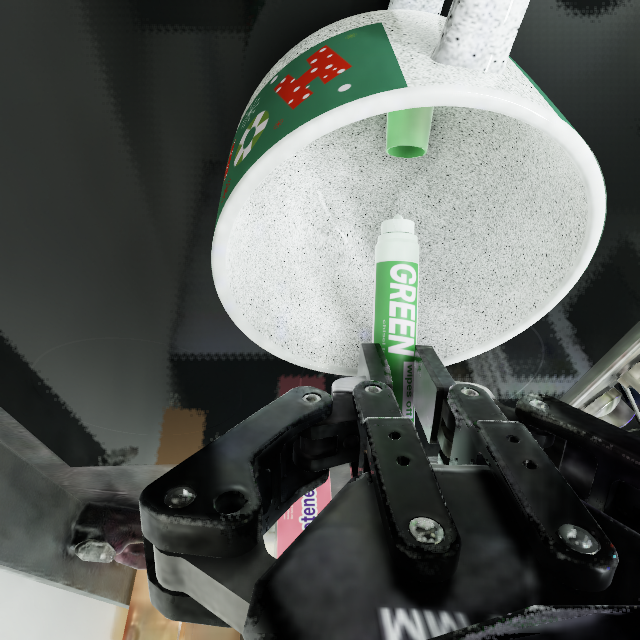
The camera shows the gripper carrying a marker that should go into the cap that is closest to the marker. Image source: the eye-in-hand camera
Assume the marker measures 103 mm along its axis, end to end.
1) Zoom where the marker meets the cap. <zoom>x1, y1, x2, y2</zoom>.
<zoom>260, 90, 540, 370</zoom>
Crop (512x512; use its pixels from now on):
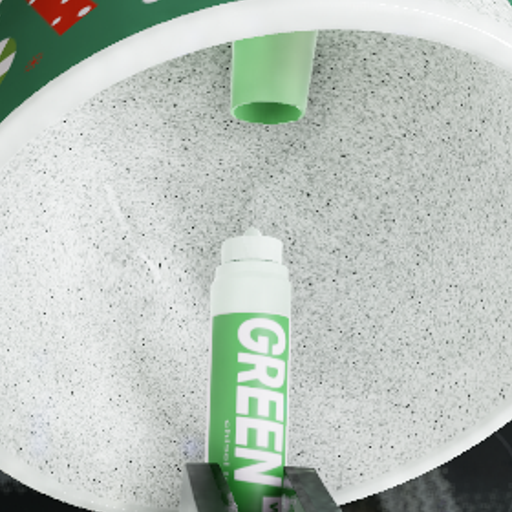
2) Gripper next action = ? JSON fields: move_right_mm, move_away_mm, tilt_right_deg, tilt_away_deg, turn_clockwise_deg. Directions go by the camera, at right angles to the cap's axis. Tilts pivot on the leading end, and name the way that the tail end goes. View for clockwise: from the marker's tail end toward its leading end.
{"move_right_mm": 0.9, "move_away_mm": -8.5, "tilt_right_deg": -4, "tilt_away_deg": 7, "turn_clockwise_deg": 0}
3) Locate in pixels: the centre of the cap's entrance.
[267, 113]
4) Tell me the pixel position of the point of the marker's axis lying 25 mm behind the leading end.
[249, 337]
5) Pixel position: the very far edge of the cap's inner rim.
[266, 123]
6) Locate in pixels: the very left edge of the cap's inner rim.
[233, 112]
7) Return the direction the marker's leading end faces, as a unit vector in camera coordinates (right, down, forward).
[0.04, -1.00, 0.05]
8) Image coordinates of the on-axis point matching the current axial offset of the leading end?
[257, 220]
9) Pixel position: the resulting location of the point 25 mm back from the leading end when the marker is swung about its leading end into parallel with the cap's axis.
[242, 338]
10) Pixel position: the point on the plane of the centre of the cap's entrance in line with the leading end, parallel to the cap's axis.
[262, 125]
